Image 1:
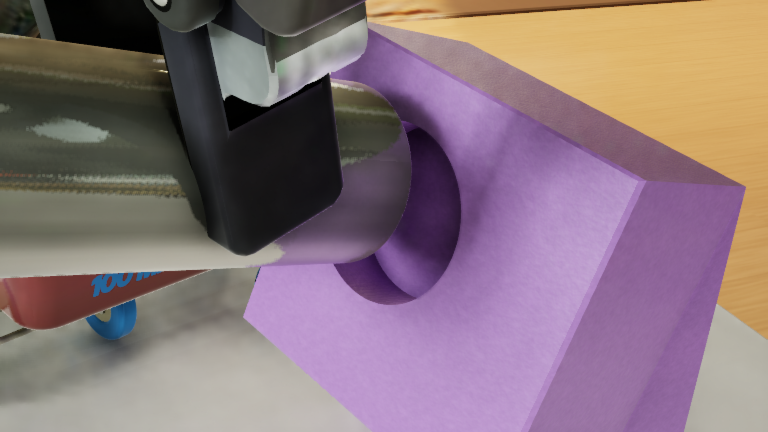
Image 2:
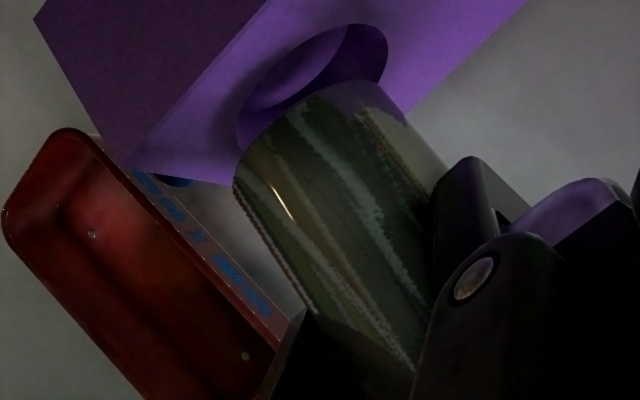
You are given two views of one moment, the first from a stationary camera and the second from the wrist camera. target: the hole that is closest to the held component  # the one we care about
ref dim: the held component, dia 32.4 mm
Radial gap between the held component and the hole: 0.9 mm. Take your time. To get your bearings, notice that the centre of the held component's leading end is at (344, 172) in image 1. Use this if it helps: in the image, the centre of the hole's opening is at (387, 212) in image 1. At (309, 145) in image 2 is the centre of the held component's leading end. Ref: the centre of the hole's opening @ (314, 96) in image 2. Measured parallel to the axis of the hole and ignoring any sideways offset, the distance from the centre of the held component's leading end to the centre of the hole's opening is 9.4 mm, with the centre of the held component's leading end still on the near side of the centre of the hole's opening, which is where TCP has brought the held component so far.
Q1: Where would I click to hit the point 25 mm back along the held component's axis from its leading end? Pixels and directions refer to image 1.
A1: (237, 167)

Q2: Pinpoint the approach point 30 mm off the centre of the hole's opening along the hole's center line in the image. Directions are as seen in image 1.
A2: (266, 211)

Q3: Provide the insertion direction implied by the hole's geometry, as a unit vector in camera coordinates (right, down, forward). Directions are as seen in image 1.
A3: [0.66, 0.00, 0.75]

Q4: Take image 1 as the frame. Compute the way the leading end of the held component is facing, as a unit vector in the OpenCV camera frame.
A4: [0.67, 0.00, 0.74]

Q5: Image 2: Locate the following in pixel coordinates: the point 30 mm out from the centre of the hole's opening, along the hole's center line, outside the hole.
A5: (409, 217)

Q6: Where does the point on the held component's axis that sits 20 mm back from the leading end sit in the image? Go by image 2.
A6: (374, 232)

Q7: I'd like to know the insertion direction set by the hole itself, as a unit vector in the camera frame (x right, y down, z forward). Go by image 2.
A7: [-0.55, -0.76, 0.36]

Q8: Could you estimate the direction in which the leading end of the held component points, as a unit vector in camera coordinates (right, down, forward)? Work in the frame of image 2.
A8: [-0.55, -0.76, 0.35]

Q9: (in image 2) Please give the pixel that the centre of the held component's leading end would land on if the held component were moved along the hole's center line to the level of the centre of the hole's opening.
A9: (282, 109)

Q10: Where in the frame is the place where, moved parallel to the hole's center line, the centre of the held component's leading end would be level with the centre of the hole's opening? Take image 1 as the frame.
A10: (379, 174)

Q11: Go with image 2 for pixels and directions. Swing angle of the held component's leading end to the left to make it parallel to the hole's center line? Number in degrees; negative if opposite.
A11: 0

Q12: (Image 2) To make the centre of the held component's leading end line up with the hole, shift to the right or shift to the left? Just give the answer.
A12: Right

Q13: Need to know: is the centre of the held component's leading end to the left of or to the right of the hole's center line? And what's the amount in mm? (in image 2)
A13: 6 mm left

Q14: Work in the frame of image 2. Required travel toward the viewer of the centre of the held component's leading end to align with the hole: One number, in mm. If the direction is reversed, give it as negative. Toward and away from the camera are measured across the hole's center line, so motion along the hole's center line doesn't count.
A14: -4

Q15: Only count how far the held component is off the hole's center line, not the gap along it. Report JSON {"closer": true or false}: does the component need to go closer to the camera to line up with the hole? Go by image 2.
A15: {"closer": false}

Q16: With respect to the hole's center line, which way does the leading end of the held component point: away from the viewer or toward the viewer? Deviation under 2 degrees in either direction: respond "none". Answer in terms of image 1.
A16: none

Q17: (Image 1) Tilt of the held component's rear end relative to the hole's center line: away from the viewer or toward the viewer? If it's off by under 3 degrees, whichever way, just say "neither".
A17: neither
